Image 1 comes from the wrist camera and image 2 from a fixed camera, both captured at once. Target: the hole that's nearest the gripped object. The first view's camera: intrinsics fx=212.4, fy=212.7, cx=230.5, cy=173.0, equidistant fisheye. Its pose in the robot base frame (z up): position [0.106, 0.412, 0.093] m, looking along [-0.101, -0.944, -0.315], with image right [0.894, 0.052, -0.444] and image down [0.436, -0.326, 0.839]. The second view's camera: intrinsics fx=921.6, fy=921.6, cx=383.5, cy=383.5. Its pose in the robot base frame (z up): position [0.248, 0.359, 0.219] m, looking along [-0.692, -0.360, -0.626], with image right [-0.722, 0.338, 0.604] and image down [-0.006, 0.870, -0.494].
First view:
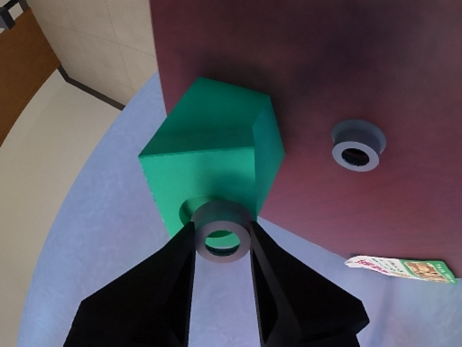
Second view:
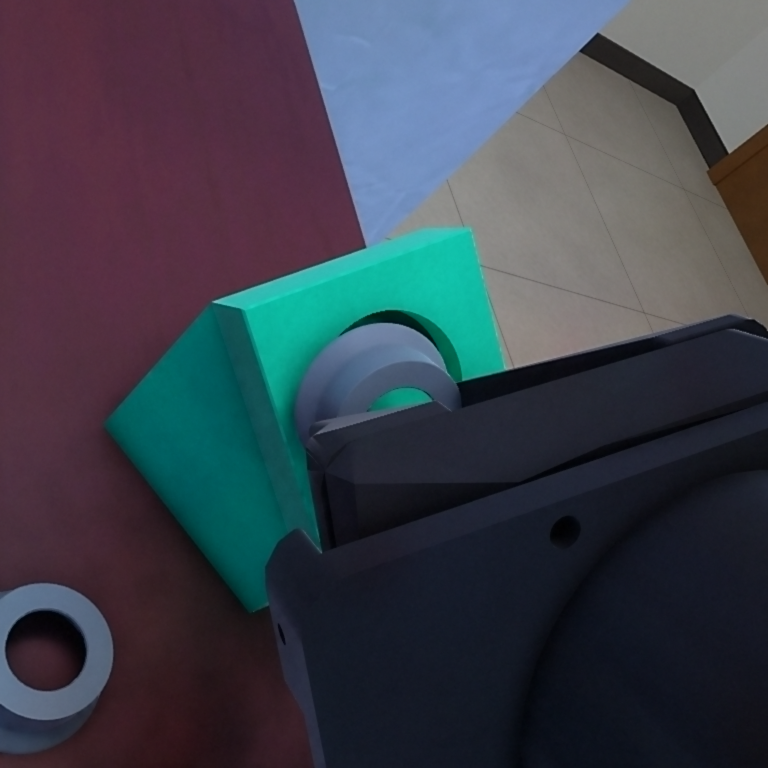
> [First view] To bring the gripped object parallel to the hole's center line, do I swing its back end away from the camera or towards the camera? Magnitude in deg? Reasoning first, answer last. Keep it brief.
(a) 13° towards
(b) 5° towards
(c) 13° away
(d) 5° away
Leading end at [222, 227]
10 mm back along its center line: [222, 237]
If it were straight, that would be at [221, 240]
The difference has a component of 2.4 px towards the camera
At about 1.08 px/mm, that's 2.4 / 1.08 = 2.2 mm
Its back end leans asin(2.2 / 10) = 13° that way, so its leading end points away from the camera
=> c
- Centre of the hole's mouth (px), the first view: [210, 218]
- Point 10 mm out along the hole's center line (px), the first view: [208, 230]
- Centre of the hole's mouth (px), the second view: [392, 391]
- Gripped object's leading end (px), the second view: [373, 401]
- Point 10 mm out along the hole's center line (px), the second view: [411, 397]
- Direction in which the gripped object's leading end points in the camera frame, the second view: [-0.40, -0.36, 0.84]
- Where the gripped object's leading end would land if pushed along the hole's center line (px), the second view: [361, 397]
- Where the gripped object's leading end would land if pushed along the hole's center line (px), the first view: [223, 219]
